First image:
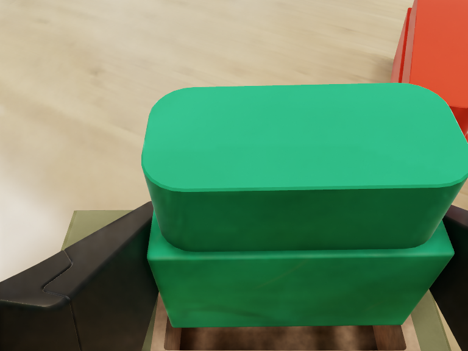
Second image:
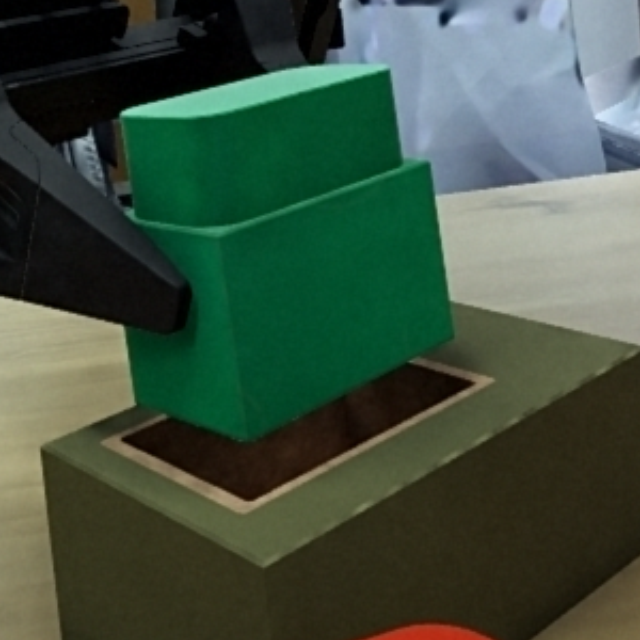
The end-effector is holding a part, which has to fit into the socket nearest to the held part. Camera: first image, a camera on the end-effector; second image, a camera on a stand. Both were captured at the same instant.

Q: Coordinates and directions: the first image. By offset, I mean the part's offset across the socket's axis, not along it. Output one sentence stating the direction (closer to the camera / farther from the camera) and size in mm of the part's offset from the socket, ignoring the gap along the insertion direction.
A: The part is 0.8 mm farther from the camera.
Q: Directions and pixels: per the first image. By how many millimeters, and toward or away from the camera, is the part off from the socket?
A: 0.8 mm away from the camera.
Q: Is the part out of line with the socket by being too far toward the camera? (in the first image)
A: No
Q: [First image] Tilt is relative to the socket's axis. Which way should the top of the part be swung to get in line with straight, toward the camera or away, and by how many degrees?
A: Away from the camera, 3°
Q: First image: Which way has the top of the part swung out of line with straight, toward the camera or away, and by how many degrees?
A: Toward the camera, 3°
